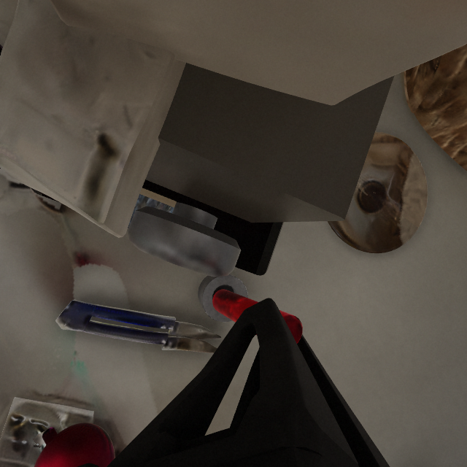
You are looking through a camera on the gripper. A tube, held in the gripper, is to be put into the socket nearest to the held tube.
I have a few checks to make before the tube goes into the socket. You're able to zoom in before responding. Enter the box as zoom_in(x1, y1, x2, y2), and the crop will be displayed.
zoom_in(160, 240, 260, 340)
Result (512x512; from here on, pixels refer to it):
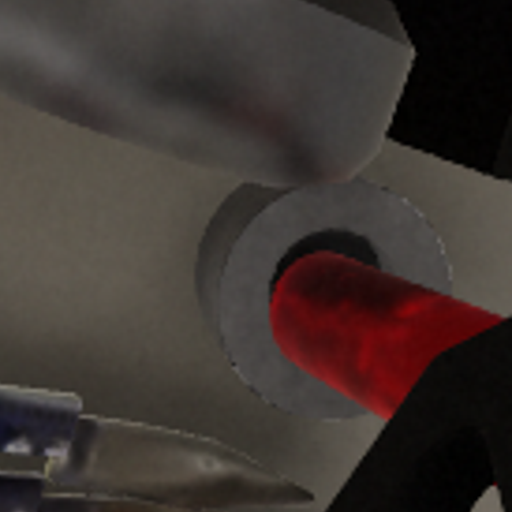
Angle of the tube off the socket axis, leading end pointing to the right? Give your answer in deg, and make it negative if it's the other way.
-11
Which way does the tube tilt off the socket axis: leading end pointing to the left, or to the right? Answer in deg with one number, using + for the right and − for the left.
-11
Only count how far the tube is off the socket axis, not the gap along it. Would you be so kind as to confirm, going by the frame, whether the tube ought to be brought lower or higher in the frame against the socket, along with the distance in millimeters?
Lower, 5 mm
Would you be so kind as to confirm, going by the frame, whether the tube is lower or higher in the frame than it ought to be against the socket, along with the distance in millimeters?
Higher, 5 mm
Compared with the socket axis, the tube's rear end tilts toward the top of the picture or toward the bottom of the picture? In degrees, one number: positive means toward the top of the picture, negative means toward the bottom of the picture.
1
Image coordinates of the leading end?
(321, 311)
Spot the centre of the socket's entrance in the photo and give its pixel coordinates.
(337, 300)
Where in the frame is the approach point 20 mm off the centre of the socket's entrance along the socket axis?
(372, 332)
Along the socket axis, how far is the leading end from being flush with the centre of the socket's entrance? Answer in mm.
30 mm
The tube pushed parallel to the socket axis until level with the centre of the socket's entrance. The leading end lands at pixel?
(274, 265)
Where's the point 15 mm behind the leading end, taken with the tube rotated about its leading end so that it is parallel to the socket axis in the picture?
(350, 340)
